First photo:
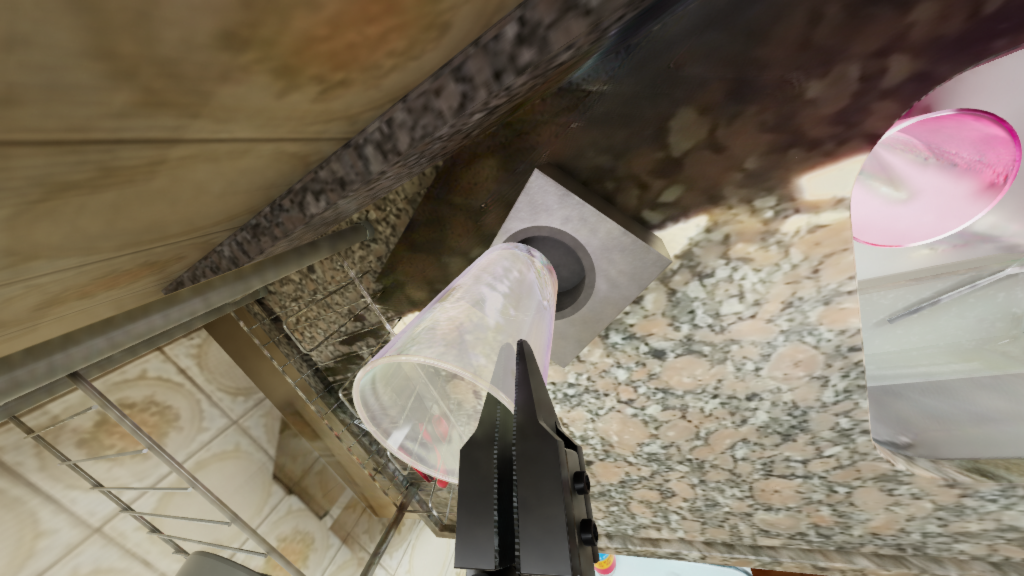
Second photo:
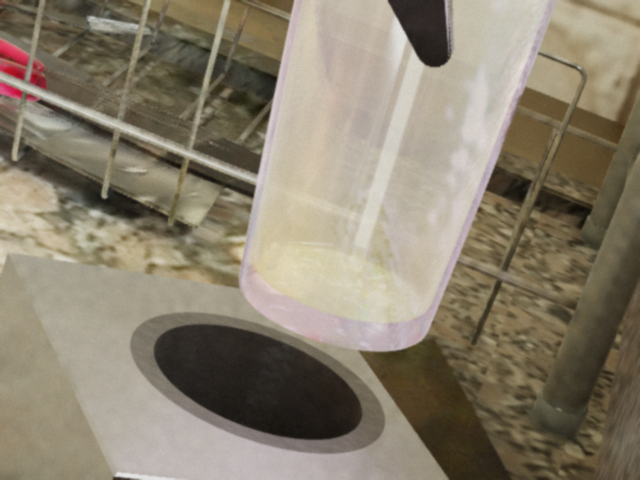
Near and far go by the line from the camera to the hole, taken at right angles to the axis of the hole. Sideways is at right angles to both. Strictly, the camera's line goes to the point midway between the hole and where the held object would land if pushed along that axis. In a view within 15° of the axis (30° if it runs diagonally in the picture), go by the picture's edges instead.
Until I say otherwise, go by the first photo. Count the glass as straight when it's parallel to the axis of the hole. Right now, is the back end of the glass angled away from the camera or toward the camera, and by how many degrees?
Away from the camera, 3 degrees

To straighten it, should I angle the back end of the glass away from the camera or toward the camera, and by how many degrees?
Toward the camera, 3 degrees

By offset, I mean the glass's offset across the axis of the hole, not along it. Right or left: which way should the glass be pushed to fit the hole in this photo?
It should be pushed to the right.

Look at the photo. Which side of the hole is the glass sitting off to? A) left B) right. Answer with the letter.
A

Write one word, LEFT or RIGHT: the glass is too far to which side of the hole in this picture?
LEFT

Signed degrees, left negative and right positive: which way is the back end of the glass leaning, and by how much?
+3°

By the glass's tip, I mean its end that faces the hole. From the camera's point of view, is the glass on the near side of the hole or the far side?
The near side.

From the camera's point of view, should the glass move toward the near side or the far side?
Toward the far side.
